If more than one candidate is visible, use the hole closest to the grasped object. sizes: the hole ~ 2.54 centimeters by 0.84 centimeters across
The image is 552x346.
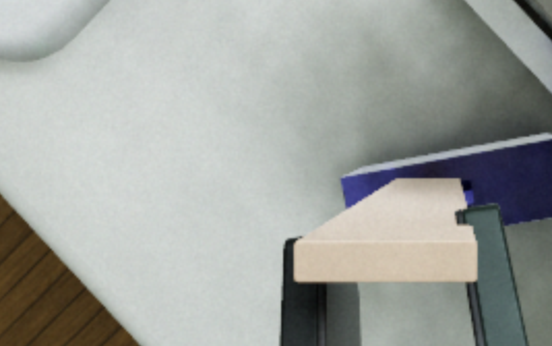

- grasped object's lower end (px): x=428, y=185
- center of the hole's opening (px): x=436, y=197
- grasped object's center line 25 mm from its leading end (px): x=424, y=191
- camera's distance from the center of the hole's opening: 20.6 cm
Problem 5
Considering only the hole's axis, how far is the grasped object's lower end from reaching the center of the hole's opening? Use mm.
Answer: Unclear from nearly end-on: roughly 0 to 19 mm. A look from the side would settle it.
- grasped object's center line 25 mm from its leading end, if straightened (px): x=419, y=195
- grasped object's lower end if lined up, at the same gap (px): x=436, y=199
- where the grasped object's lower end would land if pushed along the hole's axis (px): x=429, y=184
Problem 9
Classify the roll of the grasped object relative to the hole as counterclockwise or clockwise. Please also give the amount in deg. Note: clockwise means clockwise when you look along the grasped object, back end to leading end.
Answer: 10° clockwise
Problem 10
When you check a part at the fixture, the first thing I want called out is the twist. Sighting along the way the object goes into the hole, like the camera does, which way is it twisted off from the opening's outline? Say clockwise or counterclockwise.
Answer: clockwise
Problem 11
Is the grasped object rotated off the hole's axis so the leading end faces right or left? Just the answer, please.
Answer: left
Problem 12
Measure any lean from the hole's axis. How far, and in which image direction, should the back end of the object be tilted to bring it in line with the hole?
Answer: 3° to the left
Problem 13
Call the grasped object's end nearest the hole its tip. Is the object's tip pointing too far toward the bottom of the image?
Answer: Yes
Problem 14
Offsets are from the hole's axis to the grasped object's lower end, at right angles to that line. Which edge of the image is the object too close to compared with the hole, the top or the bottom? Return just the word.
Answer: top
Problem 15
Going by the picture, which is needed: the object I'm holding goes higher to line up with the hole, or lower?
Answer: lower
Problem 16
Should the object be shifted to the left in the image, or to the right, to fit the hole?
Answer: It should be shifted to the right.
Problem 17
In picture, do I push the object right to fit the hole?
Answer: Yes
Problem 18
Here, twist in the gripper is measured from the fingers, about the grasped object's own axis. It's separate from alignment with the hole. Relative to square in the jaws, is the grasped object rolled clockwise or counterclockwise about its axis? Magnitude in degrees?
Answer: 9° clockwise
